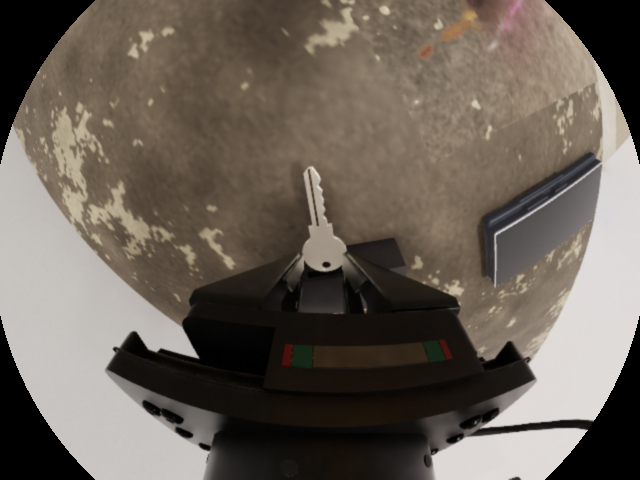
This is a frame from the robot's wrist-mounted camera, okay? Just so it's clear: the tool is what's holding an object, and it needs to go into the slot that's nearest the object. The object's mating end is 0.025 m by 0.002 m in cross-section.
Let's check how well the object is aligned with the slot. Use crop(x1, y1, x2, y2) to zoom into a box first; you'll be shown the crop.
crop(260, 130, 460, 330)
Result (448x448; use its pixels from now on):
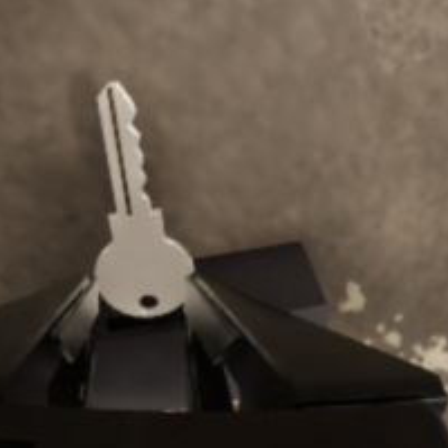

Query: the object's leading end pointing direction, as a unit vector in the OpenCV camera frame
[0.15, 0.86, 0.49]

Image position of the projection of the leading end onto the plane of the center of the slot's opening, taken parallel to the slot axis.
[156, 336]

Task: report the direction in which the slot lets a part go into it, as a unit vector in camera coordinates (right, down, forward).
[0.20, 0.79, 0.58]

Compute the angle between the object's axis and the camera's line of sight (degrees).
53 degrees

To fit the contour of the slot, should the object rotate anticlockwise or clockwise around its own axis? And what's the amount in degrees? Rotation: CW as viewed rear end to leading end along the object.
anticlockwise, 1 degree

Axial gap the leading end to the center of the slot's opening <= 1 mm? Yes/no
no

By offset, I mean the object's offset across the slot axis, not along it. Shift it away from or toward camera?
Away

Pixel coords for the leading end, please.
[151, 315]

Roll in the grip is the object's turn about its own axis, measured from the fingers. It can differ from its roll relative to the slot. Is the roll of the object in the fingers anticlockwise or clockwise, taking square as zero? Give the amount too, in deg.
clockwise, 1 degree

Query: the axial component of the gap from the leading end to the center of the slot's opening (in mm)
8 mm

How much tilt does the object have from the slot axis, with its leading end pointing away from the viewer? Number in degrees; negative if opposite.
-6

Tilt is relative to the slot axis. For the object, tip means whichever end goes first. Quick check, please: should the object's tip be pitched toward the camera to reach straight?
No

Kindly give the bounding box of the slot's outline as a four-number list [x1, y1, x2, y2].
[103, 304, 203, 332]

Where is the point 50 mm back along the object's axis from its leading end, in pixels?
[120, 132]

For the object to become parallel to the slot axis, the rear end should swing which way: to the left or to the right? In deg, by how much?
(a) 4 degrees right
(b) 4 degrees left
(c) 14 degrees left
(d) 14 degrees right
b

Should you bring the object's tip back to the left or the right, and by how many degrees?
The right, 4°

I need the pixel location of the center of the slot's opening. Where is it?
[152, 318]
